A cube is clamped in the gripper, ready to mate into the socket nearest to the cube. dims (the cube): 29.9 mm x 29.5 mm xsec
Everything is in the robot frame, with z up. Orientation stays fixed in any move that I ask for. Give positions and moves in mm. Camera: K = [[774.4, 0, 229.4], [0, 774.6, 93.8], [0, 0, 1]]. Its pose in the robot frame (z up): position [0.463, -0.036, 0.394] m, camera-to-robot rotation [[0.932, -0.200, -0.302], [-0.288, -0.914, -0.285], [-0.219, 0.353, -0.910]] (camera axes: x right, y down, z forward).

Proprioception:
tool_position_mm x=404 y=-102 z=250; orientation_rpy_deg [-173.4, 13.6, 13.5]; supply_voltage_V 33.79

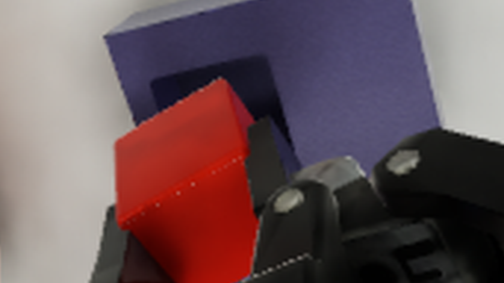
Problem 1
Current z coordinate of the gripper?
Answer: 250

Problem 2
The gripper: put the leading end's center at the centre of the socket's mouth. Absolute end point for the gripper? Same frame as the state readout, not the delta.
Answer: x=406 y=-102 z=233
